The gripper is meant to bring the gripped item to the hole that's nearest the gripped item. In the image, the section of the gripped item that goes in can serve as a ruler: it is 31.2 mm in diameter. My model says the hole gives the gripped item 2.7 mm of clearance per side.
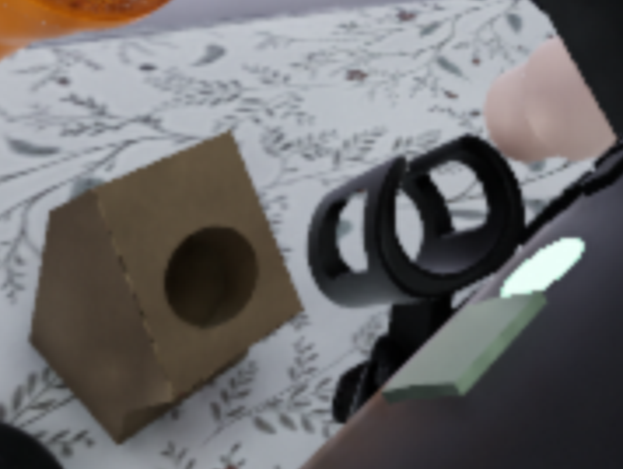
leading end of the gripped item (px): (520, 116)
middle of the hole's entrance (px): (213, 275)
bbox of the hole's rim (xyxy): [164, 226, 257, 327]
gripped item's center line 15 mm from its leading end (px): (556, 103)
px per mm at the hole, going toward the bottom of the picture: 2.7
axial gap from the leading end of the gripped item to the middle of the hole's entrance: 191.1 mm
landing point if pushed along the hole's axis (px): (166, 258)
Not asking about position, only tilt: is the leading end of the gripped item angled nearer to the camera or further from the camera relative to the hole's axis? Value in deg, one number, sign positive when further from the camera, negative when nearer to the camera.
8.1
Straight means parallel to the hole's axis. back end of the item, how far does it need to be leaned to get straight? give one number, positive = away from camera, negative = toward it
+8.1°
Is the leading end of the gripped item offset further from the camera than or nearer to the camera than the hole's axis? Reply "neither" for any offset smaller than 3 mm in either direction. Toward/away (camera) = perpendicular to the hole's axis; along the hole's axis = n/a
nearer
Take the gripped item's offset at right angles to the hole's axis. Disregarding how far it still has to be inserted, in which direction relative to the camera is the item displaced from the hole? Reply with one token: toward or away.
toward
